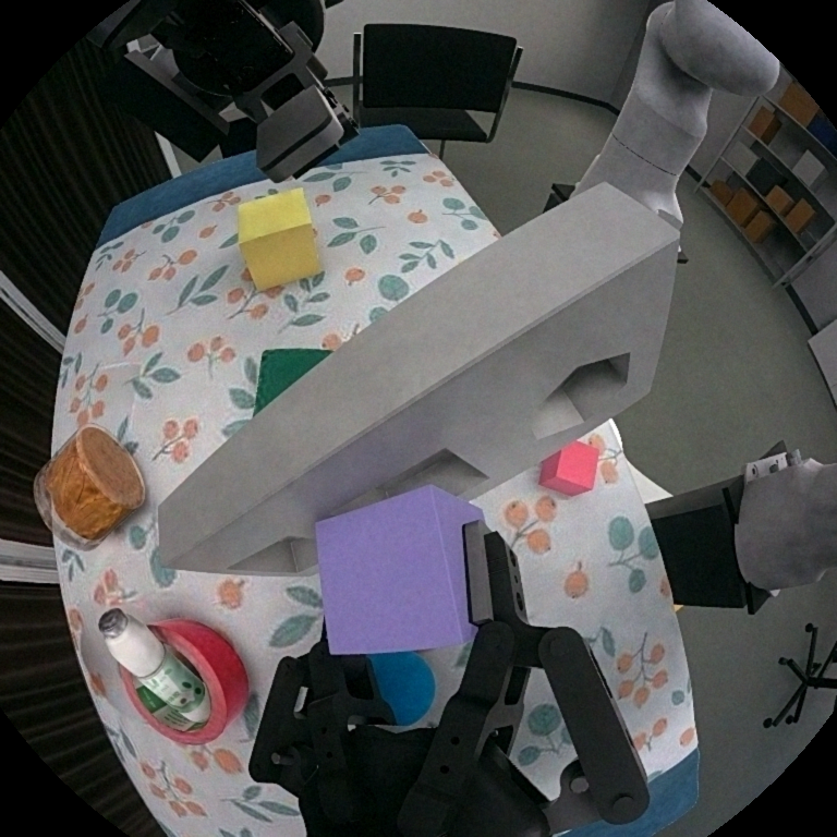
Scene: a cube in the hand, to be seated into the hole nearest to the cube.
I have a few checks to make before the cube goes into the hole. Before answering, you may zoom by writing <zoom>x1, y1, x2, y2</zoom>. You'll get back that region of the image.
<zoom>210, 370, 590, 750</zoom>
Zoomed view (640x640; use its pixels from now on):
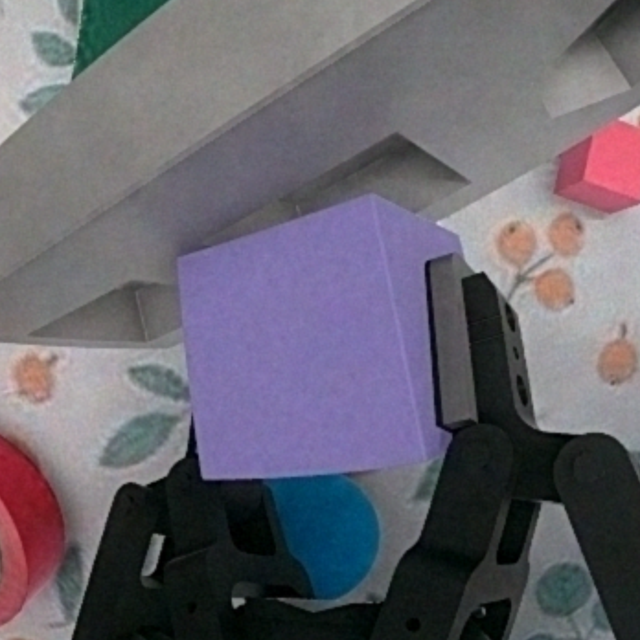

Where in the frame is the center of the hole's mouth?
(347, 212)

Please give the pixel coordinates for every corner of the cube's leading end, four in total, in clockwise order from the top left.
(175, 257), (371, 191), (459, 233), (298, 283)

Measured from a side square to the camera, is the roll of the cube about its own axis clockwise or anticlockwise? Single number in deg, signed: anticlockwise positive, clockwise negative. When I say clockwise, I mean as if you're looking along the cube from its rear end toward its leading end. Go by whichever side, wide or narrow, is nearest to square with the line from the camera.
29

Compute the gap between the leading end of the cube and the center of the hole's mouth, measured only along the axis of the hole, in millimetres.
5.5

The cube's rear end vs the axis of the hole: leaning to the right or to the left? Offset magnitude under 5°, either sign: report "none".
Left

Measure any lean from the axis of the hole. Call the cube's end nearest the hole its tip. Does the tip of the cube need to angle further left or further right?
Further left

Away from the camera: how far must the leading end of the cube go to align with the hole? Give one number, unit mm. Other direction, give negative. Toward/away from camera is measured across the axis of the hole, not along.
-3.3

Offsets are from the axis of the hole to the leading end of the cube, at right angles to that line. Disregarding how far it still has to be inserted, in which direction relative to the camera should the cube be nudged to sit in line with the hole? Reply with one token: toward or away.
toward

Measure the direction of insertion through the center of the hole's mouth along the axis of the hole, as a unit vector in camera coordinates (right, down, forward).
[-0.34, -0.79, 0.51]

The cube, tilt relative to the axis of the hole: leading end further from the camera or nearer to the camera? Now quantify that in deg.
1° nearer

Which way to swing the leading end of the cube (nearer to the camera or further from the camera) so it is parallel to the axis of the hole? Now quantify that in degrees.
1° further

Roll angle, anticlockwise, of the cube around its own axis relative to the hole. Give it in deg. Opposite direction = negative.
0

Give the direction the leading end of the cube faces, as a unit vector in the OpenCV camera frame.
[-0.17, -0.84, 0.51]

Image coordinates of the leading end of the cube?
(326, 248)

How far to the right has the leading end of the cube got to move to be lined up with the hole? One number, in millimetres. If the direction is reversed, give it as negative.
7.6

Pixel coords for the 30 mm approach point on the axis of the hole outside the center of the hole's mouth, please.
(393, 330)

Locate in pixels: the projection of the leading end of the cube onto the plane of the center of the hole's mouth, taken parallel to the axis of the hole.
(319, 227)
